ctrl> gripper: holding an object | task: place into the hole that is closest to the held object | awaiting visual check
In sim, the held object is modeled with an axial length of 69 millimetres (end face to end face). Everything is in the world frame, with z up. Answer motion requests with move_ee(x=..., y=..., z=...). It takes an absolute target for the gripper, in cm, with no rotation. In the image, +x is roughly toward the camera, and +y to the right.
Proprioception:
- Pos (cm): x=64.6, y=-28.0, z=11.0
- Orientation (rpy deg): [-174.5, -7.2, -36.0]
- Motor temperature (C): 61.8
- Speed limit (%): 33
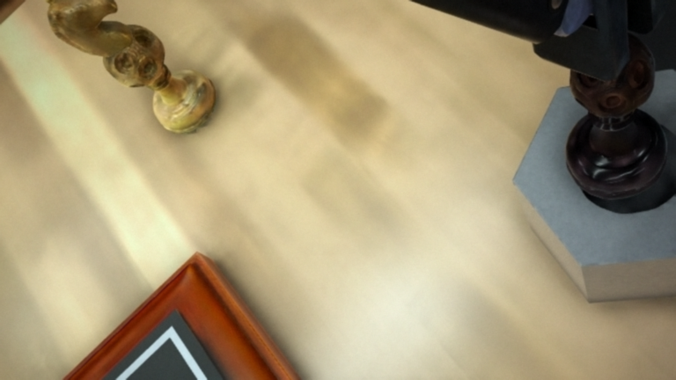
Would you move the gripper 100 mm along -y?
move_ee(x=64.6, y=-38.0, z=11.0)
